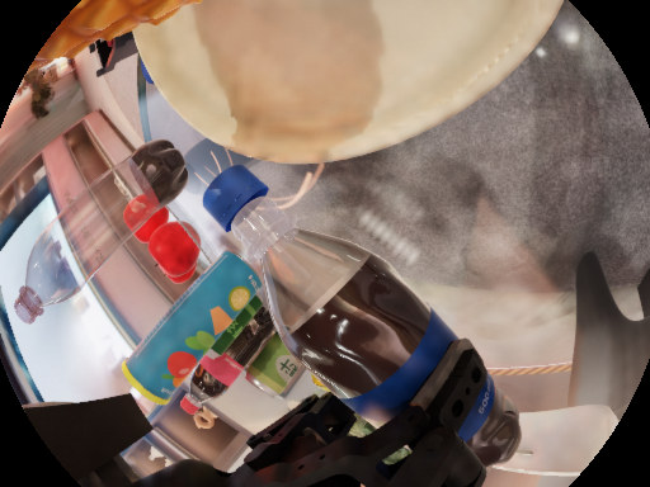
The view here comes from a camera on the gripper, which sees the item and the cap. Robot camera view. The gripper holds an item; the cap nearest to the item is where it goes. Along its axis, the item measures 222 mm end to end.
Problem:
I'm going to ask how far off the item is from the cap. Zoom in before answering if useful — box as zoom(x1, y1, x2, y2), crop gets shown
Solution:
zoom(130, 170, 380, 420)
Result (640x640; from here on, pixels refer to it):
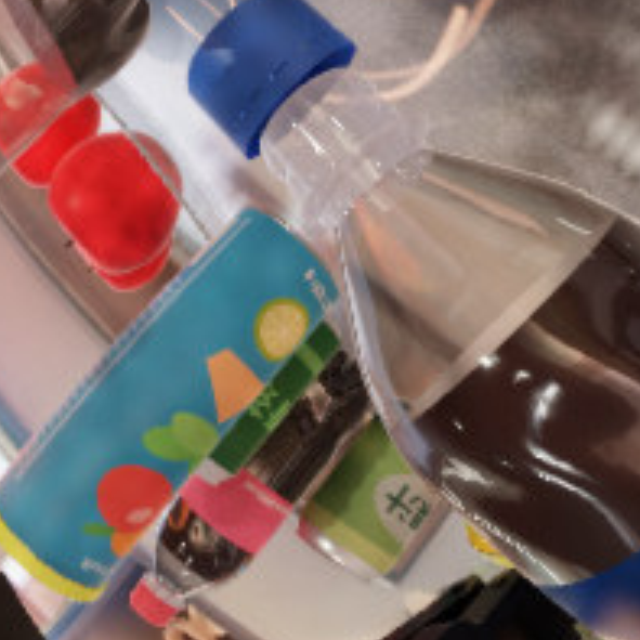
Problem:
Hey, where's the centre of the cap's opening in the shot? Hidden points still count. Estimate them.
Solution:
(287,88)
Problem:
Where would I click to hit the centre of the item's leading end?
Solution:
(309,114)
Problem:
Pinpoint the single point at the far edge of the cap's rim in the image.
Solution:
(297,98)
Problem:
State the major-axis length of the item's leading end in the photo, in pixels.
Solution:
128 px
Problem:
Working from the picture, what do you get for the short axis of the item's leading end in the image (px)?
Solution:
50 px
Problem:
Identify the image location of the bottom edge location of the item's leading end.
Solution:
(263,158)
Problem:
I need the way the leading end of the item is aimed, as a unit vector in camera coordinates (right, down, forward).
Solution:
[-0.70, -0.71, 0.10]
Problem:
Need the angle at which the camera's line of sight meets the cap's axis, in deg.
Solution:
77 deg
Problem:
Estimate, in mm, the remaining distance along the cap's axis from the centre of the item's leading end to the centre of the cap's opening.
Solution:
6.5 mm
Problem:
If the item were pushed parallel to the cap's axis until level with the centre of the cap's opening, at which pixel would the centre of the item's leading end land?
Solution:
(287,92)
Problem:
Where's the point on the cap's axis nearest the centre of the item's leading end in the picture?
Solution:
(309,110)
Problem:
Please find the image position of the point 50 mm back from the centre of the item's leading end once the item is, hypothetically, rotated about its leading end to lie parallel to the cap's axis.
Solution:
(487,283)
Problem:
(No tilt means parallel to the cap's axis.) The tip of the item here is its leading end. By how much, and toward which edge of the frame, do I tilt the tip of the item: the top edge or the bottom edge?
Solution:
3° toward the bottom edge
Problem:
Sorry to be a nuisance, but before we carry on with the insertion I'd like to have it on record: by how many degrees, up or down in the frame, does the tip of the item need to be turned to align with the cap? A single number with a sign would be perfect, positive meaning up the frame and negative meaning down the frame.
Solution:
-3°
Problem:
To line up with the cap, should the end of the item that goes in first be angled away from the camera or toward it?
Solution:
toward
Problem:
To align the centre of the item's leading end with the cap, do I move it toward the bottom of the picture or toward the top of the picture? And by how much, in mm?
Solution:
Up, 0.6 mm
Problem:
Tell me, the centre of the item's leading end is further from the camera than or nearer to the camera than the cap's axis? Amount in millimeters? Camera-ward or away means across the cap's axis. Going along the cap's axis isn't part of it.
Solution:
Hard to tell from this view: somewhere between 3.0 mm nearer and 10.0 mm further. I'd look again from closer, or from another side.
